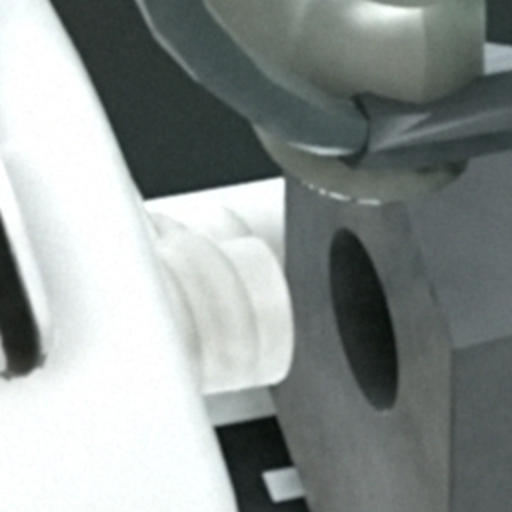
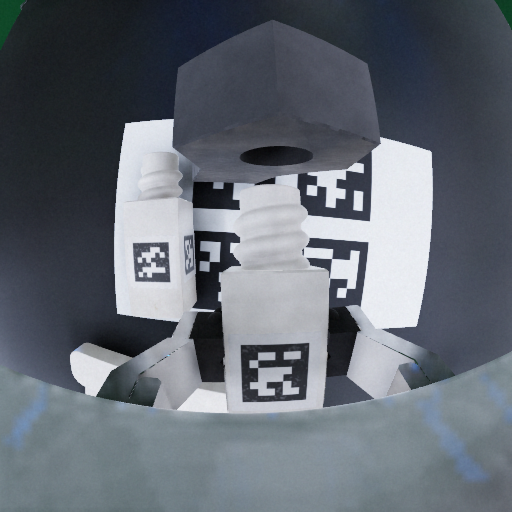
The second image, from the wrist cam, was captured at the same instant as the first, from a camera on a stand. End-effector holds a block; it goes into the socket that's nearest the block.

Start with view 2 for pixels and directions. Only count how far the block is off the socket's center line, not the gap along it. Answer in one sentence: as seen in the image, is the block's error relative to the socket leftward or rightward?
Its error is leftward.
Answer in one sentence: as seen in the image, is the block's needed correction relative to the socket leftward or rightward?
Its needed correction is rightward.
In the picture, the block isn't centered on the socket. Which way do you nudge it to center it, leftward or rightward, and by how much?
Rightward, 2.7 mm
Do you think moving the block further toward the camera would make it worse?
Yes
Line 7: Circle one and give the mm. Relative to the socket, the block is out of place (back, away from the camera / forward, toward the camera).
Forward, toward the camera, 3.7 mm
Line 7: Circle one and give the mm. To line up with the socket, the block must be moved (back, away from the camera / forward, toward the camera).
Back, away from the camera, 3.7 mm
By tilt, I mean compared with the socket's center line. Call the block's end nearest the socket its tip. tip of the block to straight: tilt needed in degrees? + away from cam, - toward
-6°
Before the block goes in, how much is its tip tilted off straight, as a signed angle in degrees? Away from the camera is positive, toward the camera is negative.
+6°
